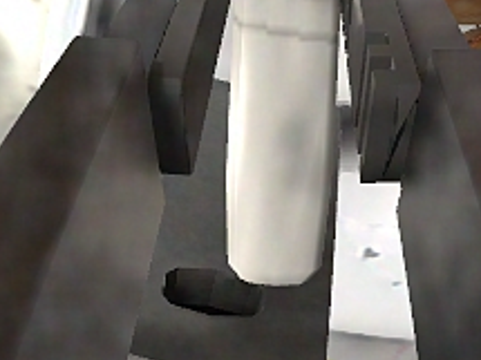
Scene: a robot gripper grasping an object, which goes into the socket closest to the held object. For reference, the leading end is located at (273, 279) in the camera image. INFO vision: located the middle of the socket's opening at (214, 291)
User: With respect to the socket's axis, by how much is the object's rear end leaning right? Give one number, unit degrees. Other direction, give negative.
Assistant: -11
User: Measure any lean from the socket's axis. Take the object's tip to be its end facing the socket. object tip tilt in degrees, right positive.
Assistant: 11
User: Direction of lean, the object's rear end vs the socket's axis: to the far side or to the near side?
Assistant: Far side
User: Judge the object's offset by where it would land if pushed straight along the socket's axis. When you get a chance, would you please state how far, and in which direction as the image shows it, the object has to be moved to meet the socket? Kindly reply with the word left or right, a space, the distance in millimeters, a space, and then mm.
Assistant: left 11.5 mm
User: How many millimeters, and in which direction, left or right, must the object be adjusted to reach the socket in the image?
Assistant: 11.5 mm, left
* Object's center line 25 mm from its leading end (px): (279, 185)
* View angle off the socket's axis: 32°
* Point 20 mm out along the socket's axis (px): (226, 242)
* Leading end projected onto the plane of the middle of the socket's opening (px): (265, 299)
